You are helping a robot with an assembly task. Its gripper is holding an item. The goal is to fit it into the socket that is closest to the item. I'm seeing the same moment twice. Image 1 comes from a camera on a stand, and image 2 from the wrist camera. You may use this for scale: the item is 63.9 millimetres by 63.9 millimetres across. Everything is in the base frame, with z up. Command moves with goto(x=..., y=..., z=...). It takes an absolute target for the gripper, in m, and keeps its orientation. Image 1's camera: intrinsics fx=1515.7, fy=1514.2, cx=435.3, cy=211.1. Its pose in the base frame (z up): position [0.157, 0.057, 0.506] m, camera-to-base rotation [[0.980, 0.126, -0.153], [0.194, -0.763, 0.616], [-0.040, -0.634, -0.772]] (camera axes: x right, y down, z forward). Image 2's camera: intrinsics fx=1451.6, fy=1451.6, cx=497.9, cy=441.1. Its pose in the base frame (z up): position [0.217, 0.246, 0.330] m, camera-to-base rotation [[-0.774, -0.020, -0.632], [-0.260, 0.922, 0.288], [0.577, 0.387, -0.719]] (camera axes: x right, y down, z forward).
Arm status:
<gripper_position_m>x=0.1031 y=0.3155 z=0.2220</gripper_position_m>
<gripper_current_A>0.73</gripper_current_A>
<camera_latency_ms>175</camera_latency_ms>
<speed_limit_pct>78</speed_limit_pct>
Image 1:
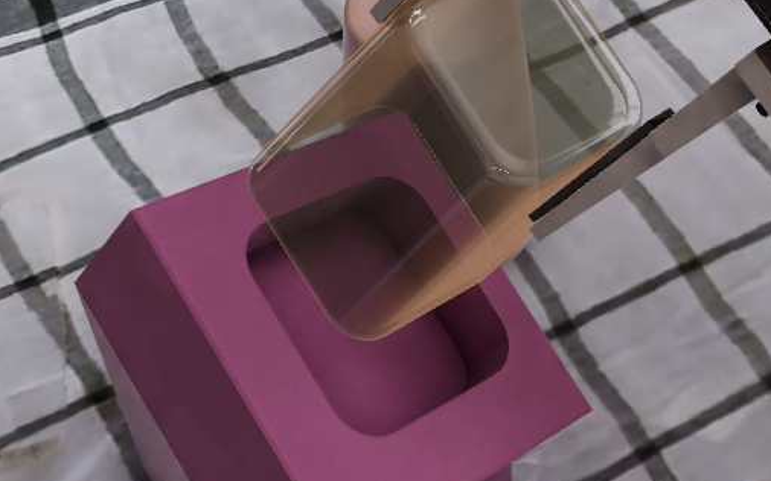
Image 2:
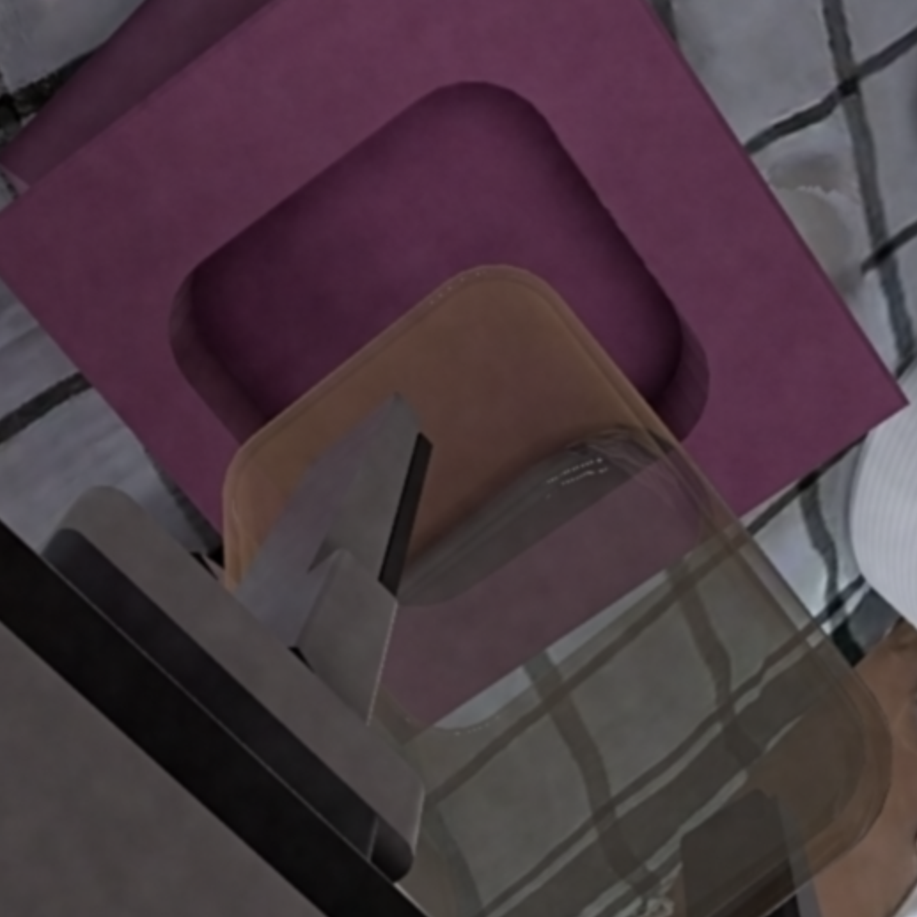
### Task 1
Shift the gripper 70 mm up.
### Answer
goto(x=0.1031, y=0.3155, z=0.2920)
